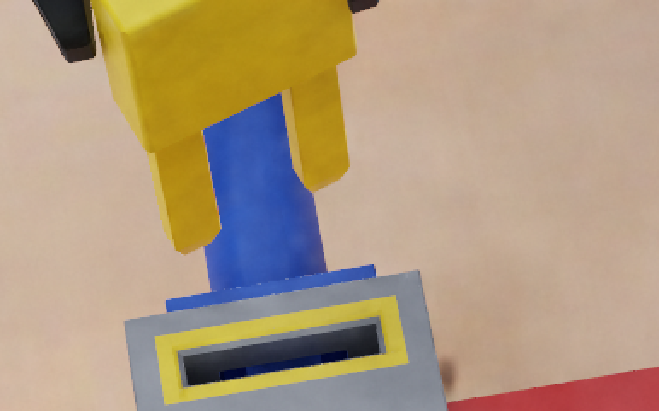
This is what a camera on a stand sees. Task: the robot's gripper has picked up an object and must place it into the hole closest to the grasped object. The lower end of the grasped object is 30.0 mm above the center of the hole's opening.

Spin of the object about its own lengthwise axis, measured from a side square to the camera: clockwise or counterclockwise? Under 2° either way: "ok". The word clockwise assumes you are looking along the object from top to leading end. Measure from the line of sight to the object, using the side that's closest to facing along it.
Counterclockwise
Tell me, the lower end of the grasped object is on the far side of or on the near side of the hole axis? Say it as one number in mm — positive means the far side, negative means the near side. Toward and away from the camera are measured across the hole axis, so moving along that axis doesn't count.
0.3
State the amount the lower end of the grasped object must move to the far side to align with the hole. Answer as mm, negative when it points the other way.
-0.3
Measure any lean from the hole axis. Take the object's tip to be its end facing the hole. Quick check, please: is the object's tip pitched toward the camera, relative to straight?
No
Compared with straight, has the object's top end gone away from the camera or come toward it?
Toward
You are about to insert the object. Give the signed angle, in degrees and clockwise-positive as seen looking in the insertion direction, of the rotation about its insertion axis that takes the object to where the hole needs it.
+18.8°
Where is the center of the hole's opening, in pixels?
(281, 349)
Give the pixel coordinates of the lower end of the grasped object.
(260, 213)
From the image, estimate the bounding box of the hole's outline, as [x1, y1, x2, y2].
[176, 313, 385, 386]
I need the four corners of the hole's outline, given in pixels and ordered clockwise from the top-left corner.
(176, 348), (378, 313), (385, 351), (181, 386)
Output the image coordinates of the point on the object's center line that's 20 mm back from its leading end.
(245, 132)
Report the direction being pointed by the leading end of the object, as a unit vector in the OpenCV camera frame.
[0.07, 0.49, 0.87]
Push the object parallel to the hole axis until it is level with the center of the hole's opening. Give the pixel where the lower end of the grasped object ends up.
(282, 348)
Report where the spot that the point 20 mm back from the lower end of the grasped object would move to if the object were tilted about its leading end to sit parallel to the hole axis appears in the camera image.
(243, 117)
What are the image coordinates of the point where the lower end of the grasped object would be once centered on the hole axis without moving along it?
(258, 215)
